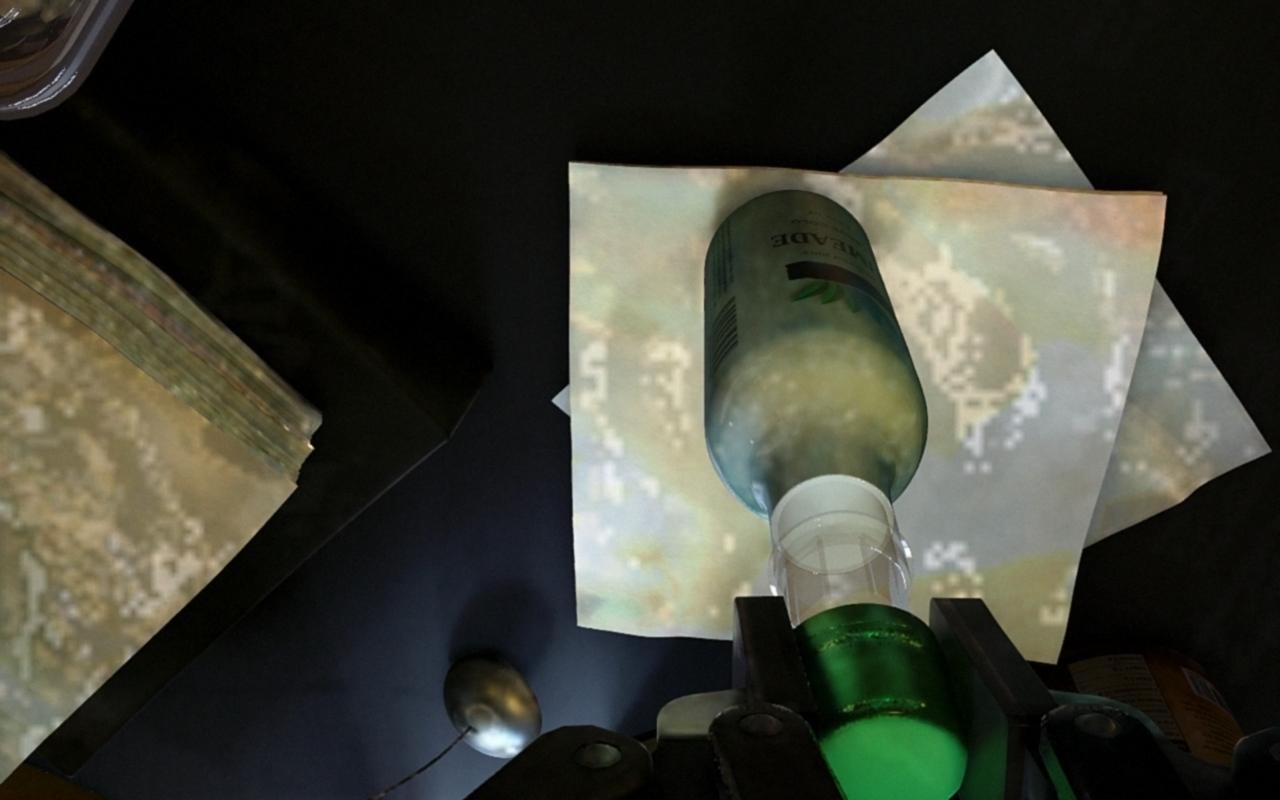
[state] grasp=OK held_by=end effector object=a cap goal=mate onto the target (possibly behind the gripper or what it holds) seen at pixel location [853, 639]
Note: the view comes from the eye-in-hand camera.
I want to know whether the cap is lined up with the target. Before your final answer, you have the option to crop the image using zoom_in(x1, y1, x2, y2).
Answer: zoom_in(640, 400, 1040, 800)
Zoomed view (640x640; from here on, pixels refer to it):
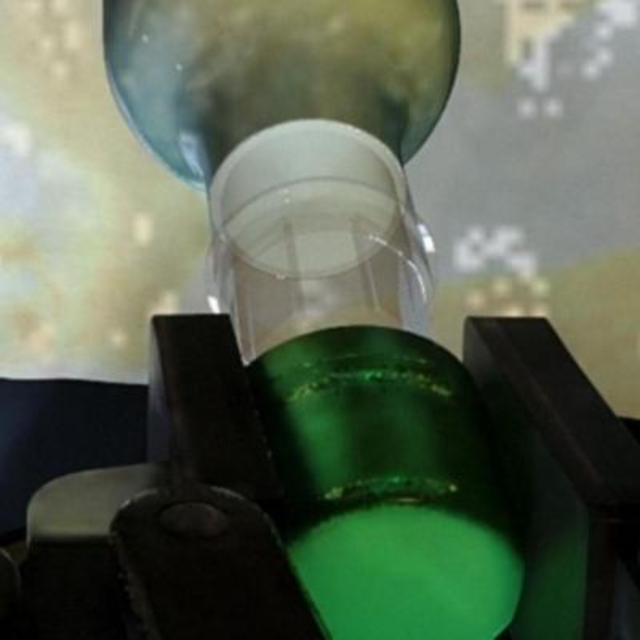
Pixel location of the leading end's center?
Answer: [344, 422]
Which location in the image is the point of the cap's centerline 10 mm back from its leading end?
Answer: [365, 506]
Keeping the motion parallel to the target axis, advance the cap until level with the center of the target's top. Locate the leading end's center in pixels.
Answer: [328, 326]
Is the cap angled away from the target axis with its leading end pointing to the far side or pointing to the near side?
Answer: Near side
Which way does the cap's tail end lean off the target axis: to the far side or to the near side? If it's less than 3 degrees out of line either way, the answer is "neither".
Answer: Far side
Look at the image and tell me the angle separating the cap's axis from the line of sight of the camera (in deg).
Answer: 47 degrees
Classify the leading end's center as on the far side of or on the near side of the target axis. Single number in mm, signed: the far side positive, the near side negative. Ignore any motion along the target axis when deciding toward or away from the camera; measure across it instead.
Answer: -7.6
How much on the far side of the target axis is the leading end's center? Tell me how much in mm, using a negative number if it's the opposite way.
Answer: -7.6
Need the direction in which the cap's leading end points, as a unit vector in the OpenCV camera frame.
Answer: [-0.02, -0.54, 0.84]
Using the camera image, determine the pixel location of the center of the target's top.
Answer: [341, 383]
